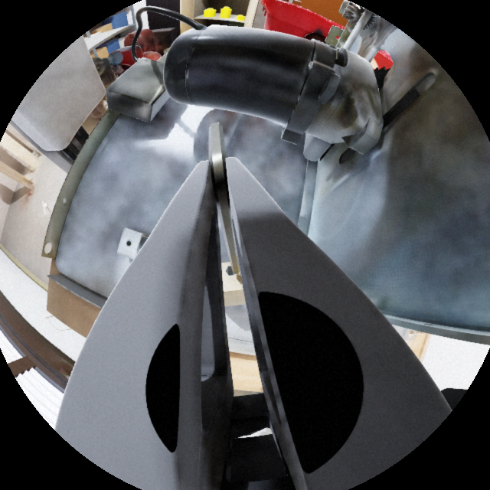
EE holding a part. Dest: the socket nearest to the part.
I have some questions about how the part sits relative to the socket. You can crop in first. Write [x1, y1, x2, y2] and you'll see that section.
[190, 220, 290, 320]
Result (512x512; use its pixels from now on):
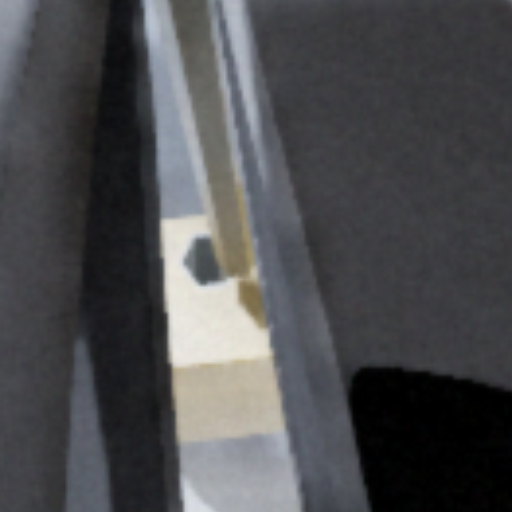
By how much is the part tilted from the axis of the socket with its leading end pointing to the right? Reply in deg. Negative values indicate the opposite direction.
5
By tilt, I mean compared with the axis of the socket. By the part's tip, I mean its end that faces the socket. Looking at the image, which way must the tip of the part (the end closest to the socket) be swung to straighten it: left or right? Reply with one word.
left
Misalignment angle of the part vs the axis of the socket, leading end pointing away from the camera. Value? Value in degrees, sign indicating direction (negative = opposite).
3
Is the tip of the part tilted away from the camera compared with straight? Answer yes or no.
yes
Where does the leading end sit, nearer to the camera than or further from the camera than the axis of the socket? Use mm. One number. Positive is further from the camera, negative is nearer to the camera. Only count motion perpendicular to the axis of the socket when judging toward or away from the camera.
-3.1
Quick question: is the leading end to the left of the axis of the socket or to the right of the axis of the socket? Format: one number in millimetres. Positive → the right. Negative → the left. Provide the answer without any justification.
3.7
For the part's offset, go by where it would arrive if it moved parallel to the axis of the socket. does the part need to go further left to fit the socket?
yes
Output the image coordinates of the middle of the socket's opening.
(209, 259)
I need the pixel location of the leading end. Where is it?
(237, 259)
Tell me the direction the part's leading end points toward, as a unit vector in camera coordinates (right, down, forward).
[0.02, 0.47, 0.88]
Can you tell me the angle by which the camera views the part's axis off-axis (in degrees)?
21°
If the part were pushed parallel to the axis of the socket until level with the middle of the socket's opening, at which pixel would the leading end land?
(236, 280)
